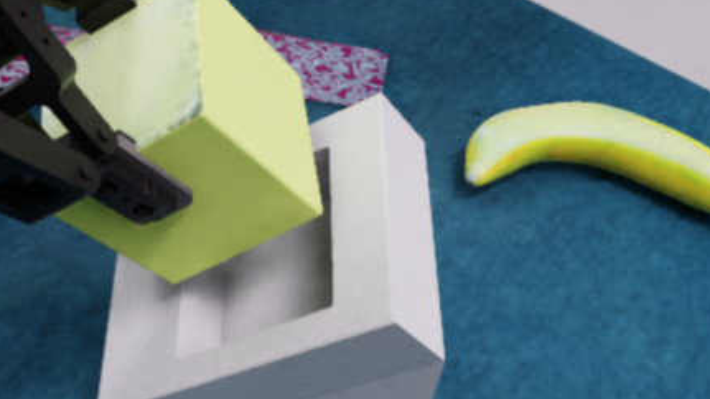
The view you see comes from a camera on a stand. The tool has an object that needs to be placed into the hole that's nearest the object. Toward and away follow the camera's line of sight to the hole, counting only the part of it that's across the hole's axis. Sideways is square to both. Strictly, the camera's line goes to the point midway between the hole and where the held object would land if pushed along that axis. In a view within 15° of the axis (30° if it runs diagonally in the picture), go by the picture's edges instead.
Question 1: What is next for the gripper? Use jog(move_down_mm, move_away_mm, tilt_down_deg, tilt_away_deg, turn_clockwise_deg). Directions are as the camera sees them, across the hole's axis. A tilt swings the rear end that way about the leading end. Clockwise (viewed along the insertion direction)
jog(19.0, -23.5, -1, 3, 6)

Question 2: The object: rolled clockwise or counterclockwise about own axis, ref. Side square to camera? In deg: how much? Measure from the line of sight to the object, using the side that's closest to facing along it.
Clockwise, 35°

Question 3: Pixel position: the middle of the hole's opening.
(253, 251)

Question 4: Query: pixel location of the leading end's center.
(239, 179)

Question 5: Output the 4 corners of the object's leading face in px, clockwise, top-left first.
(167, 149), (302, 76), (324, 215), (174, 286)

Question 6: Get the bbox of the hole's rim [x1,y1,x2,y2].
[175, 145, 333, 359]

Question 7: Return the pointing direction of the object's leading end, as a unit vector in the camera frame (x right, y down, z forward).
[0.49, 0.40, 0.77]

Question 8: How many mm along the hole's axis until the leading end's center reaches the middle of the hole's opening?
9 mm

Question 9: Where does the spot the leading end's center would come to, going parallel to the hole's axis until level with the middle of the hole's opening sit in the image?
(252, 190)
